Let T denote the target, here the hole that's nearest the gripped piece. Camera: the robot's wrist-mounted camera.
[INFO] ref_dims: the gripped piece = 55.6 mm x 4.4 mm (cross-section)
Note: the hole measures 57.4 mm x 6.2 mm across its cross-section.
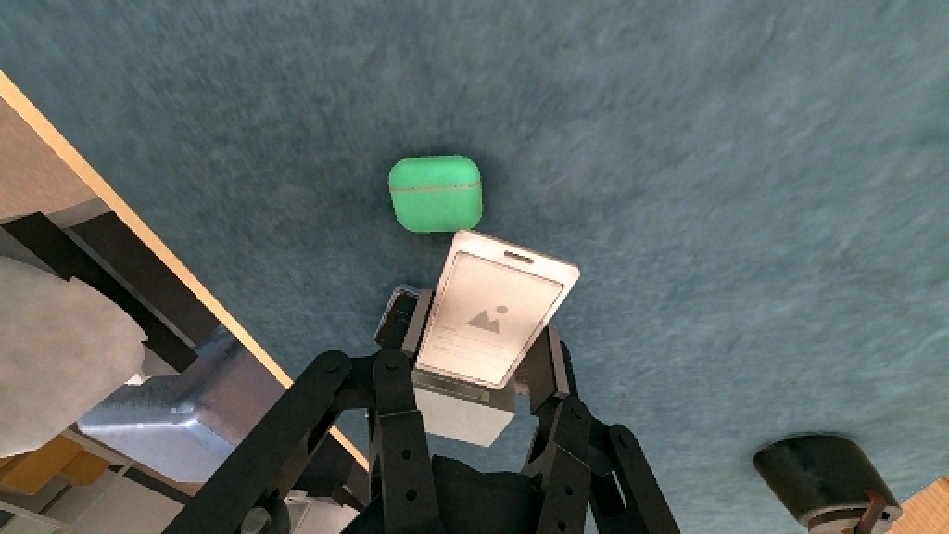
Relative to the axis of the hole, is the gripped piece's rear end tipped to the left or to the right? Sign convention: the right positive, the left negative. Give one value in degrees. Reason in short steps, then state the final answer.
Leading end at (457, 375)
50 mm back along its center line: (485, 319)
If it were straight, that would be at (485, 319)
The difference has a component of 0.3 px to the right
At about 2.04 px/mm, that's 0.3 / 2.04 = 0.1 mm
Its rear end leans asin(0.1 / 50) = 0° that way
So: 0
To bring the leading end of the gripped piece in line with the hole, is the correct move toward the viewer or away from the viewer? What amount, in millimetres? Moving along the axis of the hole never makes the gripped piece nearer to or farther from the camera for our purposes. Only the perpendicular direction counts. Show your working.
Leading end at (457, 375), hole at (439, 383)
Gap along the axis ≈ 18.5 mm
Pushed straight in, it lands at (449, 392)
Its miss has a component of 3.1 px toward the viewer
Scale that way ≈ 1.45 px/mm
Offset = 3.1 / 1.45 = 2.1 mm
So: 2.1 mm away
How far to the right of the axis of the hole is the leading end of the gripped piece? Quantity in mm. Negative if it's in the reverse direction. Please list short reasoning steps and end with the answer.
Leading end at (457, 375), hole at (439, 383)
Gap along the axis ≈ 18.5 mm
Pushed straight in, it lands at (449, 392)
Its miss has a component of 12.0 px to the right
Scale that way ≈ 1.6 px/mm
Offset = 12.0 / 1.6 = 7.5 mm
So: 7.5
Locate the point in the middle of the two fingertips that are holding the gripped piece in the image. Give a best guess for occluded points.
(483, 323)
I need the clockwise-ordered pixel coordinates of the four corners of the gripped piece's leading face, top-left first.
(413, 360), (499, 383), (499, 390), (412, 367)
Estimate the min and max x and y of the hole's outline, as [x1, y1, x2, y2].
[394, 367, 482, 399]
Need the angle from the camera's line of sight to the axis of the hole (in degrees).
33
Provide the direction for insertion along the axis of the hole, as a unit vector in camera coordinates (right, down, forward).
[-0.31, 0.76, 0.57]
